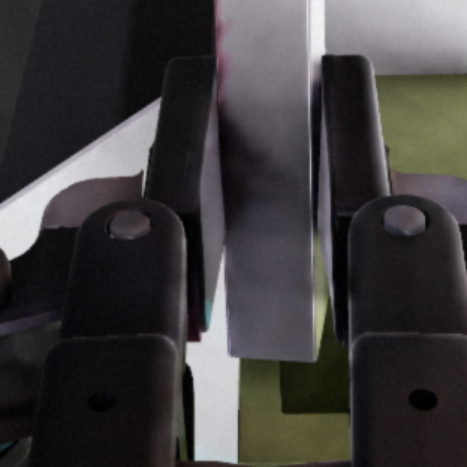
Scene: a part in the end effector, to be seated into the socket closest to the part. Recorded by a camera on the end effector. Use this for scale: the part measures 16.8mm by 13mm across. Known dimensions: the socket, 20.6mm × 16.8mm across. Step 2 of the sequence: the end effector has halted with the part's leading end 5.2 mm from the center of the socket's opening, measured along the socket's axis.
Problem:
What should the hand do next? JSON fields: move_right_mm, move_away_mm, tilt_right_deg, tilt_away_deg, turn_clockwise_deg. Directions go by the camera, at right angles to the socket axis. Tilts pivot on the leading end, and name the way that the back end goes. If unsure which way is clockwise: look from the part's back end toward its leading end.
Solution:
{"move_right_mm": 8.2, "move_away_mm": -0.5, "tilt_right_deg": 1, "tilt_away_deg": -15, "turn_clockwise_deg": -9}

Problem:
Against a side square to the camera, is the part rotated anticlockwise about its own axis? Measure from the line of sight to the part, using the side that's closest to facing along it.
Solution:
No

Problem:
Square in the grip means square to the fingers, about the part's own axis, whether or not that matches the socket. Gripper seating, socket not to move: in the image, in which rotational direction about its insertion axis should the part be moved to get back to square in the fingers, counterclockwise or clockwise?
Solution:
Counterclockwise
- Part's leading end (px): (279, 328)
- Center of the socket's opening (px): (335, 355)
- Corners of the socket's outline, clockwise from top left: (278, 302), (385, 301), (398, 413), (280, 414)
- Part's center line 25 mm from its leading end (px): (275, 177)
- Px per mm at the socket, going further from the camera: 5.4
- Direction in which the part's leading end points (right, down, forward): [0.04, 0.95, 0.30]
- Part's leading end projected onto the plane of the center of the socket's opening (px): (280, 351)
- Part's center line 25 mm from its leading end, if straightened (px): (276, 205)
